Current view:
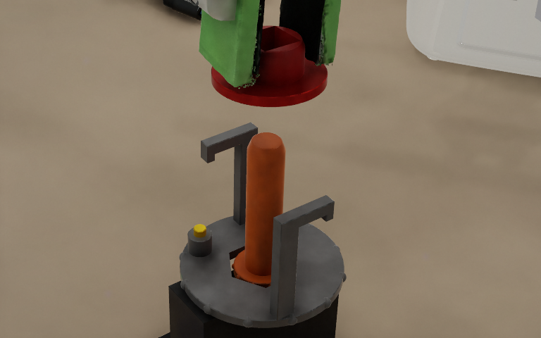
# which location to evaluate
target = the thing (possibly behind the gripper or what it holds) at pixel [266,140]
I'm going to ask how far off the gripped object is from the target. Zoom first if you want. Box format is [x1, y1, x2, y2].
[180, 20, 360, 200]
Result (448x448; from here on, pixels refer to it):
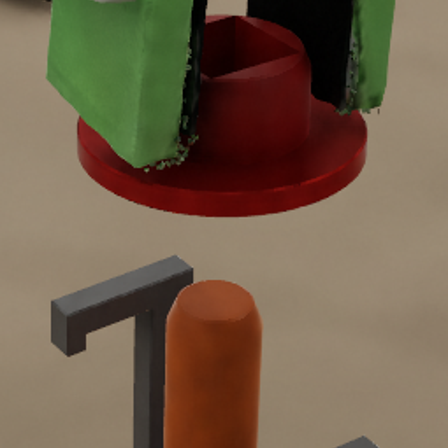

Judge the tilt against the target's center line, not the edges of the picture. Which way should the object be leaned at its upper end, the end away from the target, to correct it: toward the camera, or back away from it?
Toward the camera

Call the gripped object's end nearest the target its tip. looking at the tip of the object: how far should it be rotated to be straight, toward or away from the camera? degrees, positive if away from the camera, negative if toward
+5°

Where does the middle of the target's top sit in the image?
(215,299)

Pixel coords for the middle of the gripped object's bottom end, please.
(221,151)

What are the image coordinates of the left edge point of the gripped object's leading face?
(77,148)

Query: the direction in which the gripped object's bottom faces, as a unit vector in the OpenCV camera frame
[-0.02, 0.85, 0.52]

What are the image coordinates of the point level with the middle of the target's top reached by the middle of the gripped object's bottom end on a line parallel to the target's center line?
(216,300)

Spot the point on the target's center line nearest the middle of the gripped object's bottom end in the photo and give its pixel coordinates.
(220,150)

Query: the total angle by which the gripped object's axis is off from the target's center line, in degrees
5
